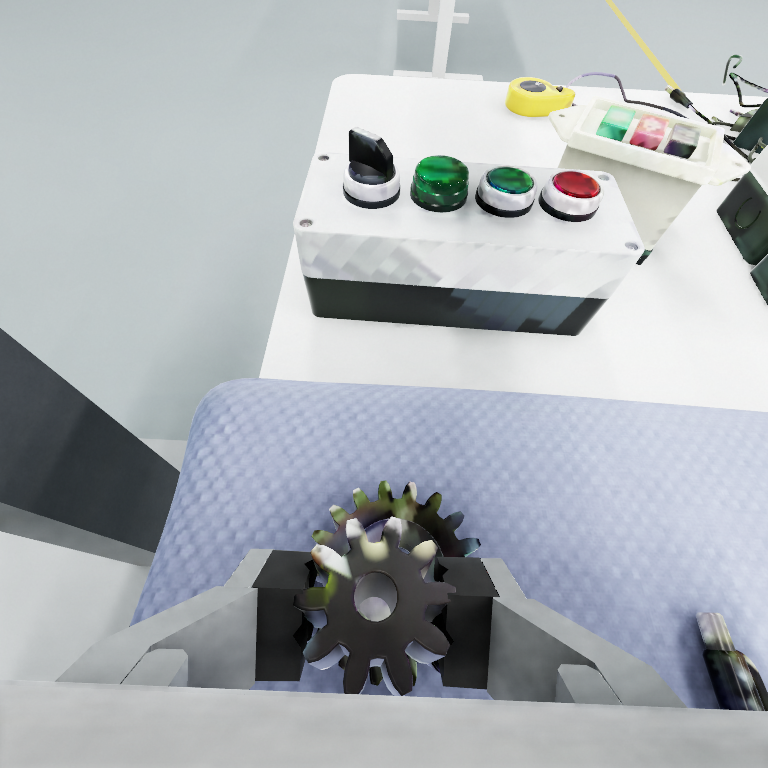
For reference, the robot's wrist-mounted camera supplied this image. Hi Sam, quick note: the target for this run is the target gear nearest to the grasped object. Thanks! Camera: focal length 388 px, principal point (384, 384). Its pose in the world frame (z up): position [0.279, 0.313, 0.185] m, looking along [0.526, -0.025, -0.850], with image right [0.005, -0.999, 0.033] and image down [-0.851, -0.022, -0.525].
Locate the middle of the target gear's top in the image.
(396, 570)

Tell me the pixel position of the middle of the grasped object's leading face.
(373, 616)

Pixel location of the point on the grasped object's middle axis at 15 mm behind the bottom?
(374, 605)

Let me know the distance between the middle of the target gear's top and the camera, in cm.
11.5 cm

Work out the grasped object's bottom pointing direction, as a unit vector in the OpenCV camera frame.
[-0.03, 0.62, 0.78]

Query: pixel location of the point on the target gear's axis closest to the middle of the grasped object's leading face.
(398, 566)

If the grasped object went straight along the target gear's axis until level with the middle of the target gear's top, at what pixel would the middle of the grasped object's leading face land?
(373, 617)

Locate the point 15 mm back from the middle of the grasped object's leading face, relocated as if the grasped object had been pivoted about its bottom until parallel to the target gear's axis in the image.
(374, 615)

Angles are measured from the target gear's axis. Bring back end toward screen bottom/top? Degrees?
Toward screen bottom, 7°

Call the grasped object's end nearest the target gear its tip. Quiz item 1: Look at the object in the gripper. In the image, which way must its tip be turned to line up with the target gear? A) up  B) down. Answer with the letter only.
A

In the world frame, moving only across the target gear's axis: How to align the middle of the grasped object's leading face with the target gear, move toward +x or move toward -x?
+x

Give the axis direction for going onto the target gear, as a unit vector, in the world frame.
[0.00, 0.00, -1.00]

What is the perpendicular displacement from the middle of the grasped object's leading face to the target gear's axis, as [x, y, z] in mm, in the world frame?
[10.7, -5.8, 0.0]

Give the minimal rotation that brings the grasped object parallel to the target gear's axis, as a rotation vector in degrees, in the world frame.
[0, -7, 0]

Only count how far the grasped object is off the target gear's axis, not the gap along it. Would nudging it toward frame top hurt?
No
